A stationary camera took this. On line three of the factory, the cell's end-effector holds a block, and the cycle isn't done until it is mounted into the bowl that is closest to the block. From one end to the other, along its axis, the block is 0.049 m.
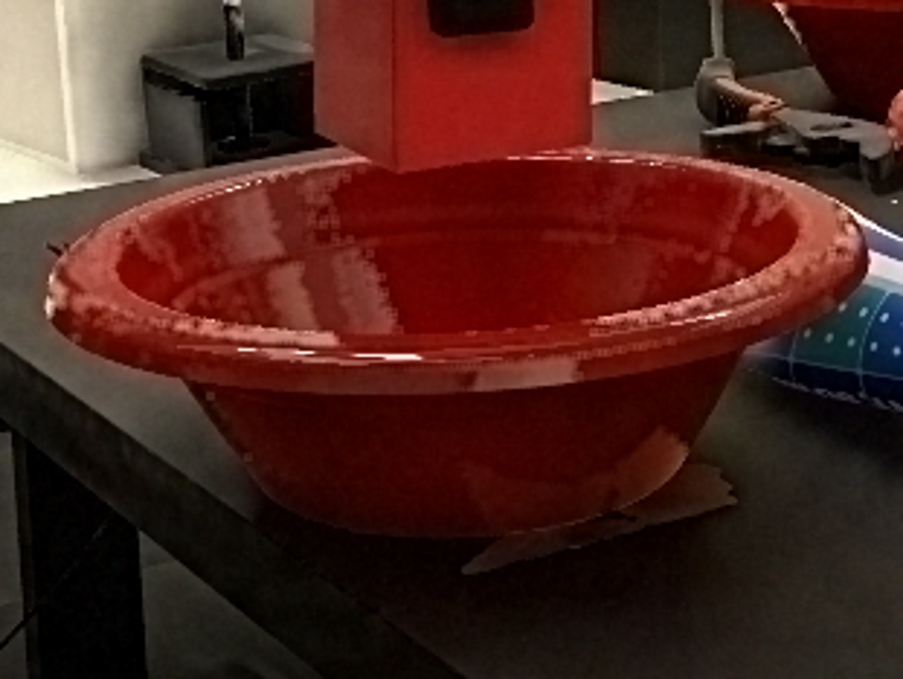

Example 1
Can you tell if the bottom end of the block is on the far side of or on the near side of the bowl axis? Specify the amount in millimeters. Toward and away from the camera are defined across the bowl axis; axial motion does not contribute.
Unclear from this view: somewhere between 9 mm to the near side and 2 mm to the far side. A closer look or another angle would help.
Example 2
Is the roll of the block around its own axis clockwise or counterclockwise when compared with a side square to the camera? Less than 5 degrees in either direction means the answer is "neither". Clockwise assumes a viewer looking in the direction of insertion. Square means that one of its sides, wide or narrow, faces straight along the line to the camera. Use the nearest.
counterclockwise
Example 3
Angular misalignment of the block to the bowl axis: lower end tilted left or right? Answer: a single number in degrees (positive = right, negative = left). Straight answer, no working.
-1
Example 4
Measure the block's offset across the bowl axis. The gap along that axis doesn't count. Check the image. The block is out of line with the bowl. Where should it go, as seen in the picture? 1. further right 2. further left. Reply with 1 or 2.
1
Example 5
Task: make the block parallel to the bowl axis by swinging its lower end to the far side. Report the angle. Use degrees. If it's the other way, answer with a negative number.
0
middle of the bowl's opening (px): (460, 232)
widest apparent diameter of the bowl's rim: 685 px
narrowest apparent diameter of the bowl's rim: 175 px
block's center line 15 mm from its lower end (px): (448, 71)
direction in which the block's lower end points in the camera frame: [0.04, 0.99, 0.11]
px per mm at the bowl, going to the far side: 1.2
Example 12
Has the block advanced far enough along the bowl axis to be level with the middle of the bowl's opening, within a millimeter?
no
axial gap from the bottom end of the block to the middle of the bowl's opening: 21 mm
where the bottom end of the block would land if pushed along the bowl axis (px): (455, 232)
